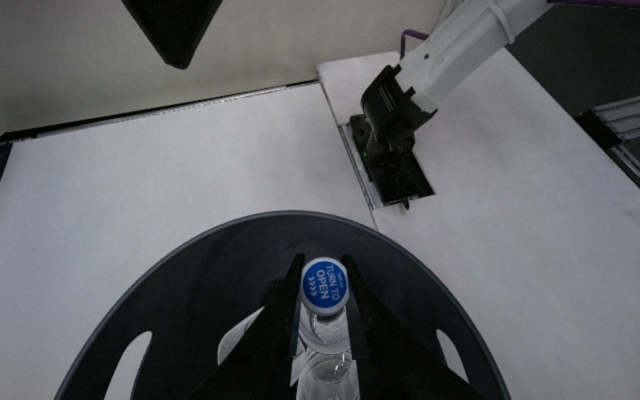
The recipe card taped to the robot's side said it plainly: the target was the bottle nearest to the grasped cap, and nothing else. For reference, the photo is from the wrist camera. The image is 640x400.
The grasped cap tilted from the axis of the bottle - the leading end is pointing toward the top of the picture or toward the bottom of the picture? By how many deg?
down, 9°

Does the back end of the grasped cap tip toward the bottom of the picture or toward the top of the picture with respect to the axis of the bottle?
up

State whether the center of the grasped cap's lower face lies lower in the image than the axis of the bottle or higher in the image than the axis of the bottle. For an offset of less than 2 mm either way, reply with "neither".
higher

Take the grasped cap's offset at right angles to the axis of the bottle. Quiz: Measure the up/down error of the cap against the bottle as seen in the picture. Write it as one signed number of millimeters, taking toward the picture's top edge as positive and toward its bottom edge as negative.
+19.2 mm

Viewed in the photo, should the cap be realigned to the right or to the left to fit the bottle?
Right

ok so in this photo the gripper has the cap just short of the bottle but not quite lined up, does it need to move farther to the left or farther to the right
farther to the right

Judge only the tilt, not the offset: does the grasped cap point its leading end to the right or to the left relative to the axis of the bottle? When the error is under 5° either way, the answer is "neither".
neither
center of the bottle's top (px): (333,321)
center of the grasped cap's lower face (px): (323,287)
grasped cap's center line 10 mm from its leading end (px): (324,285)
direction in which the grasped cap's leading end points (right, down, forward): [-0.02, 0.52, 0.85]

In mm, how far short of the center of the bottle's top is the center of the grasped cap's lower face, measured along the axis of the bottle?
Hard to tell when looking along the axis: about 4 to 20 mm. A look from the side would settle it.
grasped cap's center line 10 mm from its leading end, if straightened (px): (324,288)
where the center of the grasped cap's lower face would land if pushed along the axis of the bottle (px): (323,287)
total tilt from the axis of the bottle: 9°
